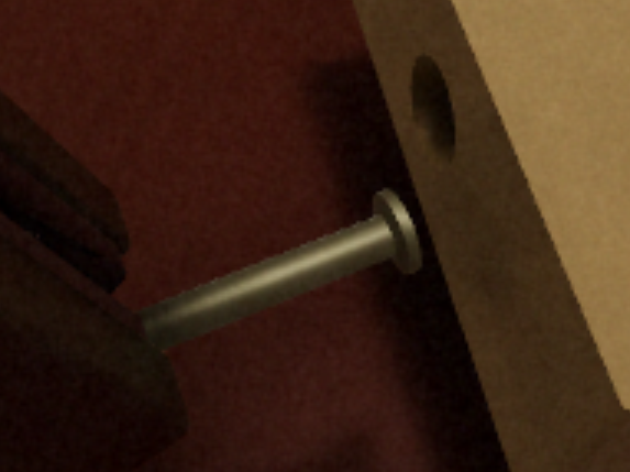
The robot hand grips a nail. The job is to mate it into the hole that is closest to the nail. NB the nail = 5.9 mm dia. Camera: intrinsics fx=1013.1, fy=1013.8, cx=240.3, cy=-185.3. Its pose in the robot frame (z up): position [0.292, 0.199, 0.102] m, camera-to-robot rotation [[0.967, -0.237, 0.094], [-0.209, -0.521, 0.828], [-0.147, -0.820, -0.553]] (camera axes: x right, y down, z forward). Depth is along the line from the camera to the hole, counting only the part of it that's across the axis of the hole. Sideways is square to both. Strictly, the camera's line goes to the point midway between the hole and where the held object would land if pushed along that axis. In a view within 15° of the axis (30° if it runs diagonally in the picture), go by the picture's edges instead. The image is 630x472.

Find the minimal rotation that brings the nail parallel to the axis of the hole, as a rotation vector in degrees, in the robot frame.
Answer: [-2, 7, -9]
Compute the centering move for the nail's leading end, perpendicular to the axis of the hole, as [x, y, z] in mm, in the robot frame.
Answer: [0.6, 8.0, 2.9]
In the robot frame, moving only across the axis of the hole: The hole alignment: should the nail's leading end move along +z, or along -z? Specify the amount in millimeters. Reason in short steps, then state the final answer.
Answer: Move toward the bottom of the picture ≈ -8.2 mm, along [-0.12, -0.80, -0.59]
Move to the far side ≈ 2.5 mm, along [-0.16, 0.60, -0.78]
z: -8.2 × -0.59 + 2.5 × -0.78 = 2.9 mm
So: +z, 2.9 mm
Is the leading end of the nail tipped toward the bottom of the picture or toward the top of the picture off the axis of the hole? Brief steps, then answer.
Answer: Leading end at [401, 229]
20 mm back along its center line: [146, 332]
If it were straight, that would be at [135, 271]
The difference has a component of 61.8 px toward the bottom of the picture
At about 15.67 px/mm, that's 61.8 / 15.67 = 3.9 mm
Its back end leans asin(3.9 / 20) = 11° that way, so its leading end points toward the top of the picture
So: up
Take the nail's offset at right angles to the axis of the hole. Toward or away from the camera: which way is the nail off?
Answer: Toward the camera
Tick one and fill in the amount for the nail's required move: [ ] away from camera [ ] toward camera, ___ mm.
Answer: Away from camera, 2.5 mm
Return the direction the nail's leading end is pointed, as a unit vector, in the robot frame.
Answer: [0.98, 0.15, -0.08]
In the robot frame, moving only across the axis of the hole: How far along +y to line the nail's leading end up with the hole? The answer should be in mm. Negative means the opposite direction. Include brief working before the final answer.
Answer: Move toward the bottom of the picture ≈ -8.2 mm, along [-0.12, -0.80, -0.59]
Move to the far side ≈ 2.5 mm, along [-0.16, 0.60, -0.78]
y: -8.2 × -0.8 + 2.5 × 0.6 = 8.1 mm
So: 8.1
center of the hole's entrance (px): [431, 111]
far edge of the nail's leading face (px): [390, 228]
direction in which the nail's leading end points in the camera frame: [0.93, -0.25, 0.26]
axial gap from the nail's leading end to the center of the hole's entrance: 5.0 mm
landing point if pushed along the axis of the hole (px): [464, 219]
